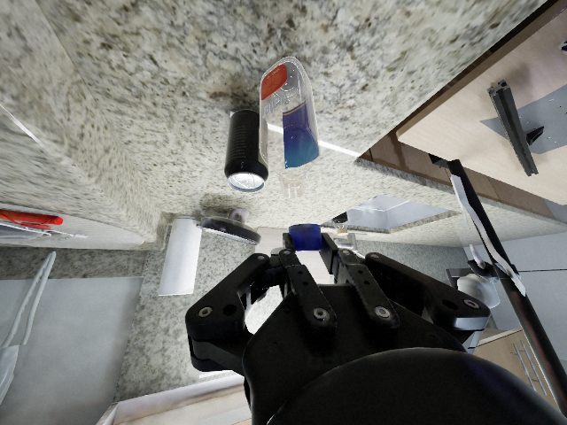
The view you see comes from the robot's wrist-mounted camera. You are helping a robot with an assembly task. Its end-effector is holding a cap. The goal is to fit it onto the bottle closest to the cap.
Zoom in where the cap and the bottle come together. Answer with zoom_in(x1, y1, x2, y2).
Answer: zoom_in(250, 160, 370, 280)
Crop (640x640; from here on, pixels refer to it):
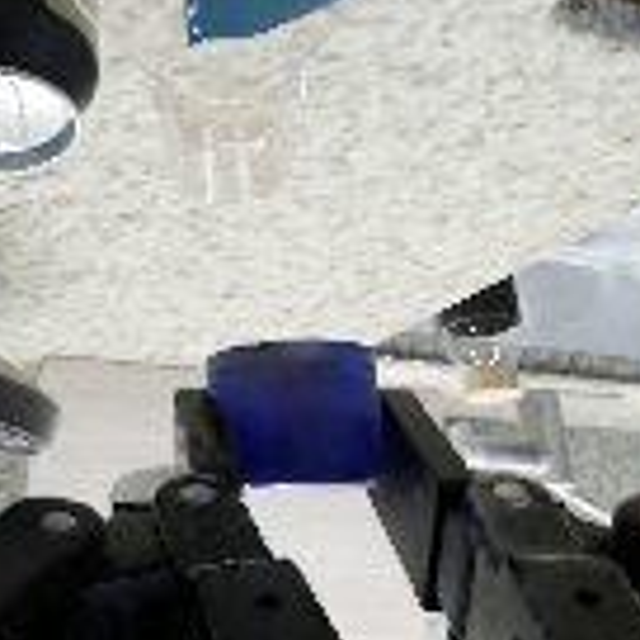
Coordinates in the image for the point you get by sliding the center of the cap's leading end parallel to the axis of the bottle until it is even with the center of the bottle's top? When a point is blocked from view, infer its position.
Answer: [273, 179]
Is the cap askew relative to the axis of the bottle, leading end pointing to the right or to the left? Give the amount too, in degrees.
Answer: Right, 1 degree
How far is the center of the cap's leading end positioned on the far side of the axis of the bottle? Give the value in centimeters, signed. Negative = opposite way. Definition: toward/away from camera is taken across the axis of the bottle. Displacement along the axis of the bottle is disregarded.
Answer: 0.26
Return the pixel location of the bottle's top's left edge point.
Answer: [167, 182]
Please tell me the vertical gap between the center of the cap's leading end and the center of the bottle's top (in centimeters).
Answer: 3.59 cm
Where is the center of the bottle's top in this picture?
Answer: [232, 176]
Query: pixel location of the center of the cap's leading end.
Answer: [288, 357]
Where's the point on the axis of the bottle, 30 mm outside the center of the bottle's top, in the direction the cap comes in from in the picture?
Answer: [243, 324]
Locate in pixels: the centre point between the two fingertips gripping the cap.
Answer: [287, 436]
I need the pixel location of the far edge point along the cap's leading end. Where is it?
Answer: [288, 373]
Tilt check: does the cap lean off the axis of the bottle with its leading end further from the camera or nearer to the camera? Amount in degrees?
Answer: Nearer, 5 degrees
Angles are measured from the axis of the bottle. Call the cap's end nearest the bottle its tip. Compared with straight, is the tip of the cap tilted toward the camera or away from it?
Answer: The tip is tilted 5° toward the camera.
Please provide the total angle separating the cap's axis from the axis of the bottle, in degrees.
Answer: 5 degrees
